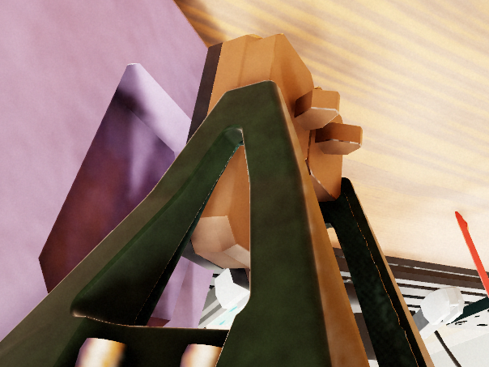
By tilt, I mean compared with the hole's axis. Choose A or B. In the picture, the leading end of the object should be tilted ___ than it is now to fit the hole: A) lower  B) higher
B

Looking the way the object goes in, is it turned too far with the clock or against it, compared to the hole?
Against it

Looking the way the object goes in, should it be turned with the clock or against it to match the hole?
With it

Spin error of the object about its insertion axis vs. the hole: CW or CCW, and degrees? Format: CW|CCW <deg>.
CCW 3

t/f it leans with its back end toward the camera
true

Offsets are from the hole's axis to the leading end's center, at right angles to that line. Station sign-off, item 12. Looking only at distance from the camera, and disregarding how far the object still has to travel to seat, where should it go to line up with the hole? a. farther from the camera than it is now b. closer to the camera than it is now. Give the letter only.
b

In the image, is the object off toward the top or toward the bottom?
Top
